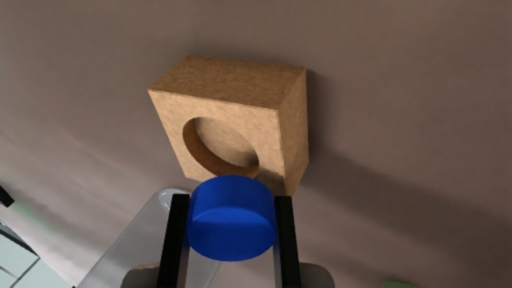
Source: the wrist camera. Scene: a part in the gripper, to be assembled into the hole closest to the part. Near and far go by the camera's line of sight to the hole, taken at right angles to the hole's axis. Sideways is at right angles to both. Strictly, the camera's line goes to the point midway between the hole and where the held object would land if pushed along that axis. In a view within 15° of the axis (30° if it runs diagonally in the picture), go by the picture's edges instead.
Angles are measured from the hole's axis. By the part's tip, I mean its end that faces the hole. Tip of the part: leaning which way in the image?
Left
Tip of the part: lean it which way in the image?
Right
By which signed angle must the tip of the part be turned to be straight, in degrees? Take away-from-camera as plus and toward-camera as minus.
-19°
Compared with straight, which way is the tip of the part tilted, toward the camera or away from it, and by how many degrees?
Away from the camera, 19°
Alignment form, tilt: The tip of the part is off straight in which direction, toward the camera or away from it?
The tip is off straight by 19° away from the camera.
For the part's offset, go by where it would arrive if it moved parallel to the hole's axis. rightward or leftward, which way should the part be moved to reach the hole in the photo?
leftward
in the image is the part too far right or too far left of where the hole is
too far right
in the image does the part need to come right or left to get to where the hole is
left
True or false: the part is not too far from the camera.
False
